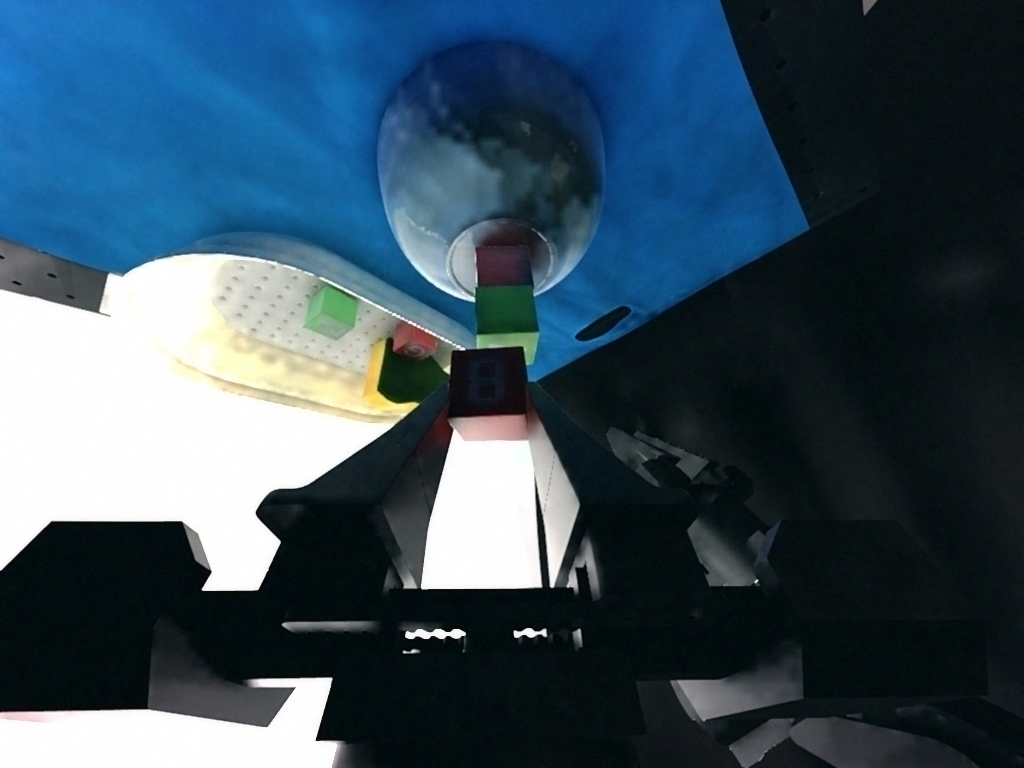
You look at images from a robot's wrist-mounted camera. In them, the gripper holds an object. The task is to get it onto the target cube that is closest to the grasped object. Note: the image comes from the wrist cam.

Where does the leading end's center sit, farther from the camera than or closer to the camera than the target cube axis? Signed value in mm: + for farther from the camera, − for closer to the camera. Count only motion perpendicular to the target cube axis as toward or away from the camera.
-14.7
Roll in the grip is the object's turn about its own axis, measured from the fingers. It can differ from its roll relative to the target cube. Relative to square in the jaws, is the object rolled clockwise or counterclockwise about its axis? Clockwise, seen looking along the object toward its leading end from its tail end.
counterclockwise
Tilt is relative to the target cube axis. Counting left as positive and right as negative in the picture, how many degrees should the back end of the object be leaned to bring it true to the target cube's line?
-5°
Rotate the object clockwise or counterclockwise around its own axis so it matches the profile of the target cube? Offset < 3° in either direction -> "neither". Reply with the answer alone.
clockwise
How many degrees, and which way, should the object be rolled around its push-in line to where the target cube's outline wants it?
9° clockwise.
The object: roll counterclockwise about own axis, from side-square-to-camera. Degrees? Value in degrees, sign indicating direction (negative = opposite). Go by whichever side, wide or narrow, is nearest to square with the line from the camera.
10
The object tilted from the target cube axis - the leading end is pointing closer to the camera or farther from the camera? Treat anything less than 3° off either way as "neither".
neither
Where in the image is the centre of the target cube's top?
[507, 351]
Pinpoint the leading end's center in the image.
[492, 366]
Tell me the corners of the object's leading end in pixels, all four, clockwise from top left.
[451, 349], [523, 344], [528, 380], [467, 383]
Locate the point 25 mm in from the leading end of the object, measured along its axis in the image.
[491, 419]
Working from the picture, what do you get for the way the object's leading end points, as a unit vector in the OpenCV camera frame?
[0.00, -0.89, 0.46]
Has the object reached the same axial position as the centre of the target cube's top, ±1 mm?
no
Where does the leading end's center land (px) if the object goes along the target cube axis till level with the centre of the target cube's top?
[490, 335]
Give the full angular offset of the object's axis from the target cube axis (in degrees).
5°
